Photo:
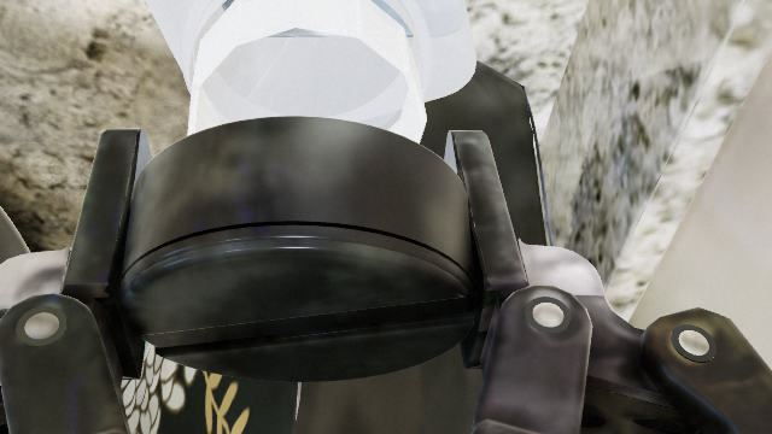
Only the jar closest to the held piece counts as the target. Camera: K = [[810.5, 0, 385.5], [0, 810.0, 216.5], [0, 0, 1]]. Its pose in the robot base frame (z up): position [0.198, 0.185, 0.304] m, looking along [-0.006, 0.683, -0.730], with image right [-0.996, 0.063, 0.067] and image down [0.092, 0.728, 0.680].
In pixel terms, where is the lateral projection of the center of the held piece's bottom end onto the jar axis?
x=307, y=243
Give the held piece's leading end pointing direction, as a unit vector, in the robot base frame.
[-0.06, -0.30, -0.95]
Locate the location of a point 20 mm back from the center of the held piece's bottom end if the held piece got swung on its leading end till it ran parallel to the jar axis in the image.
x=303, y=304
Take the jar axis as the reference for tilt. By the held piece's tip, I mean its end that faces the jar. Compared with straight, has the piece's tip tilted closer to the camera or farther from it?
Closer to the camera.
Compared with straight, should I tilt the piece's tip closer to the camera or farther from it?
Farther from the camera.
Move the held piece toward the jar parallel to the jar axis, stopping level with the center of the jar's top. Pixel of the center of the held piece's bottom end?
x=305, y=96
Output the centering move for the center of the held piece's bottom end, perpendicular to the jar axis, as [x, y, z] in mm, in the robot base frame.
[0.4, 7.3, 0.0]
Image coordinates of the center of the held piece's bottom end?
x=303, y=210
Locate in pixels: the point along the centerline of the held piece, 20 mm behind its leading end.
x=300, y=326
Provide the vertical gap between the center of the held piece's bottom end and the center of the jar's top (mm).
32.4 mm
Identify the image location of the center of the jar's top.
x=307, y=127
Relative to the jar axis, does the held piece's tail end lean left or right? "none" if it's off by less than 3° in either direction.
none
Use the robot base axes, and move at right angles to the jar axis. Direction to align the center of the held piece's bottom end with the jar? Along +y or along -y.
+y
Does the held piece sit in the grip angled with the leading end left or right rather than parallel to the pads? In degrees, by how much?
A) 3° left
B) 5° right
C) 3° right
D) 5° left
C
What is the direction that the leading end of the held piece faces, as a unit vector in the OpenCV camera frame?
[-0.03, -0.87, 0.49]
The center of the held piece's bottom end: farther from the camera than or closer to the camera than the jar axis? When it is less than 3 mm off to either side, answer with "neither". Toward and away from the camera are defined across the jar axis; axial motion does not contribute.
Closer
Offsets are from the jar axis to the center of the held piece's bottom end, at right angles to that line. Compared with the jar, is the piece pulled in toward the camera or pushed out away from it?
Pulled in
